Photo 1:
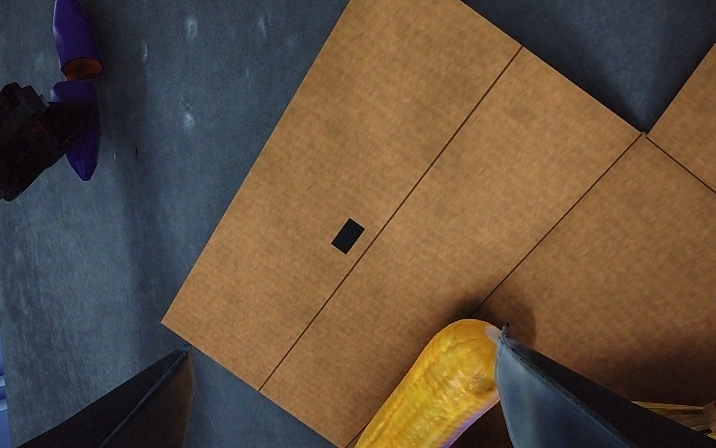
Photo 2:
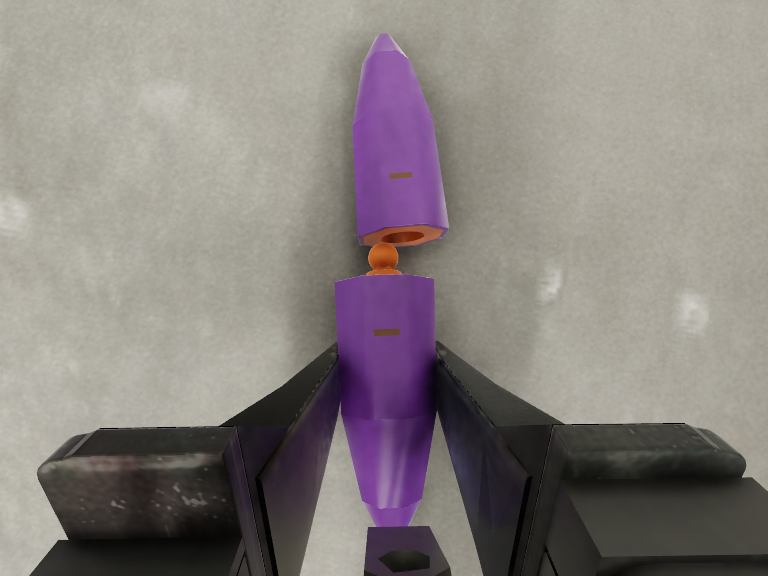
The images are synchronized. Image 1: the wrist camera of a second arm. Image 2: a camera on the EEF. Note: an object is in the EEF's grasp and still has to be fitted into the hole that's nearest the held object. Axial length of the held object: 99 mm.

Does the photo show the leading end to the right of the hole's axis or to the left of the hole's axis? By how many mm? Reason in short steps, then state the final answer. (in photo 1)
Leading end at [71, 75], hole at [83, 68]
Gap along the axis ≈ 3.3 mm
Pushed straight in, it lands at [71, 72]
Its miss has a component of 12.8 px to the left
Scale that way ≈ 1.24 px/mm
Offset = 12.8 / 1.24 = 10.3 mm
So: left, 10.3 mm
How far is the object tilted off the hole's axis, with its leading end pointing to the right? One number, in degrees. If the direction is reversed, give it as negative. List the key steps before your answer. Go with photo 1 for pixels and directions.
Leading end at [71, 75]
50 mm back along its center line: [78, 126]
If it were straight, that would be at [84, 125]
The difference has a component of 5.3 px to the left
At about 1.28 px/mm, that's 5.3 / 1.28 = 4.1 mm
Its rear end leans asin(4.1 / 50) = 5° that way, so its leading end points to the right
So: +5
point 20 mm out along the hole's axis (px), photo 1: [88, 88]
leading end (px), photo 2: [382, 243]
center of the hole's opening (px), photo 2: [402, 237]
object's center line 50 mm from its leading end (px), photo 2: [387, 383]
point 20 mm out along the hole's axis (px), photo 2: [407, 288]
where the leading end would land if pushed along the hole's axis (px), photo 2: [382, 234]
